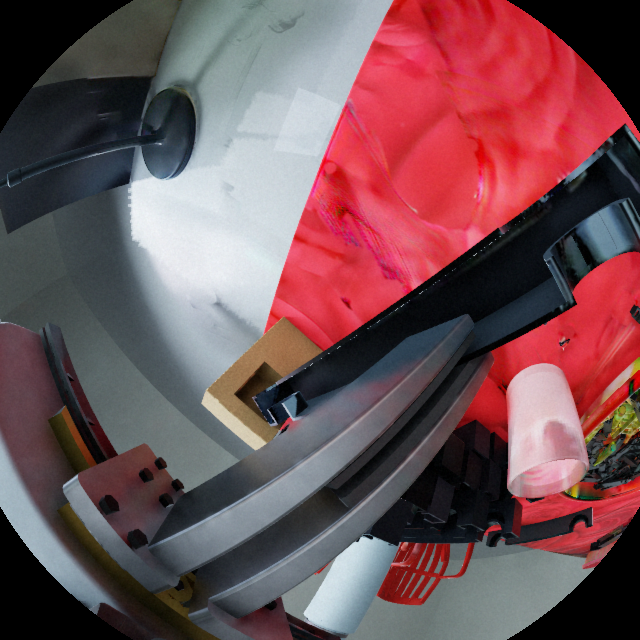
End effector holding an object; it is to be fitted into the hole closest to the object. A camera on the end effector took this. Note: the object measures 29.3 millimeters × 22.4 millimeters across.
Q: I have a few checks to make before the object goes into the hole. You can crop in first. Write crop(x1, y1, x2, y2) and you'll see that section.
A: crop(170, 280, 360, 470)
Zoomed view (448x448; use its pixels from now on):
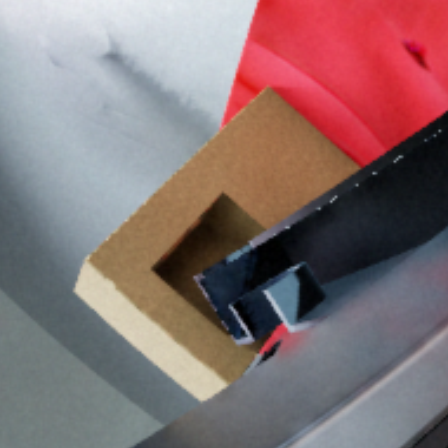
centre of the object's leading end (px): (255, 285)
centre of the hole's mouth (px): (225, 260)
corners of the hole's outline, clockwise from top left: (223, 191), (292, 252), (228, 336), (150, 268)
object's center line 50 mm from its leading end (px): (343, 244)
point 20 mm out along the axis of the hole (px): (249, 235)
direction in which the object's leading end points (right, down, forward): [-0.51, 0.44, 0.74]
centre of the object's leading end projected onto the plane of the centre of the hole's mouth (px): (252, 288)
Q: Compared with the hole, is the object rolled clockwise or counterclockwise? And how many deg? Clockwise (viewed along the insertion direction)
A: clockwise, 17°
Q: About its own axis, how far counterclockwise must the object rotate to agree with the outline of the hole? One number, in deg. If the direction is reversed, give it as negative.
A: 17
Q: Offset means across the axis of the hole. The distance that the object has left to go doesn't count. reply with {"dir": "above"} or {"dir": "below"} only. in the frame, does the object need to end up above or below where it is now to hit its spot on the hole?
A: {"dir": "above"}
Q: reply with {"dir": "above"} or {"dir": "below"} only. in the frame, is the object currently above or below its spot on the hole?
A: {"dir": "below"}
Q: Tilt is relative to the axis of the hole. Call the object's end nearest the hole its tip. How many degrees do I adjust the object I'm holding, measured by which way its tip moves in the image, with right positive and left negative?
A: 2°
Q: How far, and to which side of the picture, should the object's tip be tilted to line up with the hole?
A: 2° to the right
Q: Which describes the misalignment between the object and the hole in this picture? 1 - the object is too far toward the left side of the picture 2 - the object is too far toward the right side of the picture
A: 2
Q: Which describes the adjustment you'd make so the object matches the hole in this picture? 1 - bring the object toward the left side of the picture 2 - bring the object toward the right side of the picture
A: 1
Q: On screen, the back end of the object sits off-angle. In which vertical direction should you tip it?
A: Up
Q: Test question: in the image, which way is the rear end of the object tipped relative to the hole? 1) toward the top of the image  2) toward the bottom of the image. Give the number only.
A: 2
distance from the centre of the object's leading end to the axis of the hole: 11.2 mm
